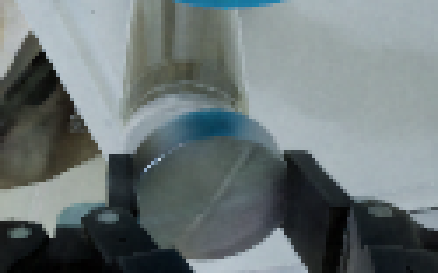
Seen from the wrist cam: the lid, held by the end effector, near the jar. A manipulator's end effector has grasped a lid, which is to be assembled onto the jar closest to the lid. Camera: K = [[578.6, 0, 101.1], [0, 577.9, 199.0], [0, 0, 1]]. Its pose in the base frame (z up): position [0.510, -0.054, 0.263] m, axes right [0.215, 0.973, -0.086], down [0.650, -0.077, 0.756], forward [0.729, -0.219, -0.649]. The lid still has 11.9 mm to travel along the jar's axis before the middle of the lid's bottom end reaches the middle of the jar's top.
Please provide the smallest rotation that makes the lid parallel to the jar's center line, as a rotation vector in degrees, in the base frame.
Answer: [8, 8, 0]
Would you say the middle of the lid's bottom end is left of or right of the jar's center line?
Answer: right
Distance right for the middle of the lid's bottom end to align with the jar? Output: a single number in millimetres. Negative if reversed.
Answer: -5.7
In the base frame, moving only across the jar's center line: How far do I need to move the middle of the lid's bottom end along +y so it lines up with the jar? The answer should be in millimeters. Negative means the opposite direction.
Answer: -5.9
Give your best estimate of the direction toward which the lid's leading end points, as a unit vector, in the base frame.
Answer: [0.15, -0.13, -0.98]
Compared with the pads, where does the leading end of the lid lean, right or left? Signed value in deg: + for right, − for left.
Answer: 0
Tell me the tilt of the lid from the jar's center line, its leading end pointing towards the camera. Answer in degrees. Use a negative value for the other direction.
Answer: -9
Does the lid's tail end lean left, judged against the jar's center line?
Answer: no
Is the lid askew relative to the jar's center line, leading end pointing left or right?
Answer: left
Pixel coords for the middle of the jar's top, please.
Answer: (183, 153)
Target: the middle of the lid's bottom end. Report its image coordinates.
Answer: (203, 174)
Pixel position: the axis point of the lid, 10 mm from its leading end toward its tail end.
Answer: (208, 196)
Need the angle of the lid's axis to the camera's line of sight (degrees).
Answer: 38
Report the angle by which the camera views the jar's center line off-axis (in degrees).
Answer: 45
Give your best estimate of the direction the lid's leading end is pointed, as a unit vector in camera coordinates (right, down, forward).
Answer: [-0.02, -0.64, 0.77]
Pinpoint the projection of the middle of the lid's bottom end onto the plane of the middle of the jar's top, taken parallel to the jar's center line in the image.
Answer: (202, 146)
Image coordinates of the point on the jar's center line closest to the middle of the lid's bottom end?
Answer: (184, 181)
